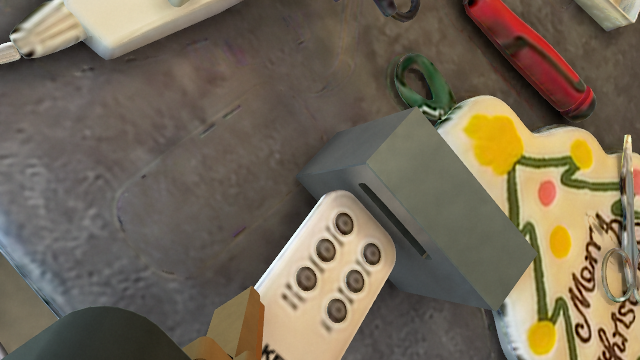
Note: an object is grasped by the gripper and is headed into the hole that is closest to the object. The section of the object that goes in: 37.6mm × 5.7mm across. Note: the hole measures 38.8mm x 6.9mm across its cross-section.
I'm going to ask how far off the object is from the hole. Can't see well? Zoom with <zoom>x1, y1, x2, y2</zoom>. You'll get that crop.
<zoom>160, 20, 500, 360</zoom>
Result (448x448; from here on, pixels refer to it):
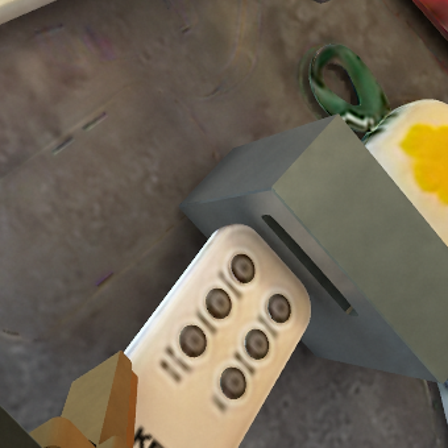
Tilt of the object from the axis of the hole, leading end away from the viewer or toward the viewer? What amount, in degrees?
Away, 16°
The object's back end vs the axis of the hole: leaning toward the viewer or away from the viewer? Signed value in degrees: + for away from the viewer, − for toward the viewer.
-16
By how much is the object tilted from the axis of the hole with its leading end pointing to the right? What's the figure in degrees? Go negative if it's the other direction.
-6
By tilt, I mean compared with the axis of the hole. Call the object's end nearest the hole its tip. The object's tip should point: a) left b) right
b
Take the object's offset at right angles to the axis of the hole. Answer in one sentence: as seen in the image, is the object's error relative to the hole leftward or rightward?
Its error is leftward.
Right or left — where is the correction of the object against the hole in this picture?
Right
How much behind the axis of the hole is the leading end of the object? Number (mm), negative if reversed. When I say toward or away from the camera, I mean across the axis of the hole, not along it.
9
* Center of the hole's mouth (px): (311, 266)
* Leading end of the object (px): (275, 258)
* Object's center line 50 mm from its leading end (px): (182, 398)
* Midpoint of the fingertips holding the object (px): (165, 443)
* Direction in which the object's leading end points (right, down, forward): [0.50, -0.64, 0.58]
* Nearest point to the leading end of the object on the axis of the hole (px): (307, 271)
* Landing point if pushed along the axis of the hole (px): (279, 254)
